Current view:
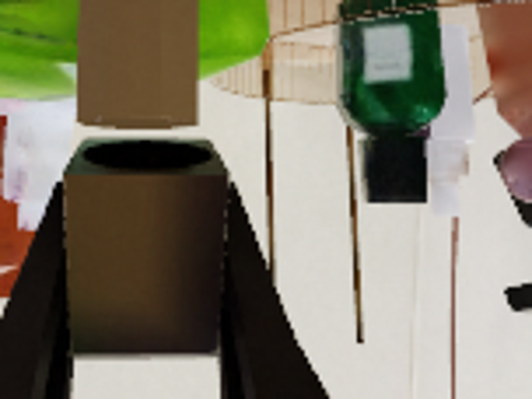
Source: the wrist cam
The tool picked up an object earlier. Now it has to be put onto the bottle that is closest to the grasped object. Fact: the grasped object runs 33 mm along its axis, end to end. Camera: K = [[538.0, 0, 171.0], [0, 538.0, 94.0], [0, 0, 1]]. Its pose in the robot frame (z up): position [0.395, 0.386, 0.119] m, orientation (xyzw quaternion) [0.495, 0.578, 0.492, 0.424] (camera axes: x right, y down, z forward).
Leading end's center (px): (147, 153)
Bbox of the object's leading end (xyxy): [60, 136, 231, 175]
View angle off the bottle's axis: 84°
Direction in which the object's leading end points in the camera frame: [0.02, -0.99, -0.11]
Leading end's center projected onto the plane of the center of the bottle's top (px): (147, 125)
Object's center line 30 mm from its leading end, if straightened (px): (145, 319)
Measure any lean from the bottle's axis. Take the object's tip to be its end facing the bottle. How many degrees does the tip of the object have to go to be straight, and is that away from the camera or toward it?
16°, away from the camera
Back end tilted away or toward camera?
away
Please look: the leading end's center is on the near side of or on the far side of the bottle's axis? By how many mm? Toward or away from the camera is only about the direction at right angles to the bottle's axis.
Can't tell exactly from this view: somewhere between 15.0 mm to the near side and 11.0 mm to the far side. A closer look or another angle would help.
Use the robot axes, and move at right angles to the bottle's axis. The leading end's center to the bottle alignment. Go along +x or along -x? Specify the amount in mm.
Can't tell exactly from this view: probably between 12.0 mm -x and 8.0 mm +x. I'd look again from closer, or from another side.
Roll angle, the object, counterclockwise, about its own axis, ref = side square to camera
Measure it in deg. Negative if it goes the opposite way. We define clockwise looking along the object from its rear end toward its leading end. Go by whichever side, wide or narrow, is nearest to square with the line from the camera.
0
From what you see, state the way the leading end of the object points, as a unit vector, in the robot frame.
[-0.27, -0.03, -0.96]
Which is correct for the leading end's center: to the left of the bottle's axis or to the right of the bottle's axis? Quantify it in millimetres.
Right, 1.6 mm
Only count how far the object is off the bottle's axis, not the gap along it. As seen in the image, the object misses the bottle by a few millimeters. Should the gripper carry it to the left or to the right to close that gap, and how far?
To the left, 1.6 mm
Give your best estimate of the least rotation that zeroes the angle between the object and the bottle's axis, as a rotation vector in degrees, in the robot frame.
[2, -16, 0]
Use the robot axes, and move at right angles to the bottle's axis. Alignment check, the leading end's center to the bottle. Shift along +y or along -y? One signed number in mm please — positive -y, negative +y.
1.9
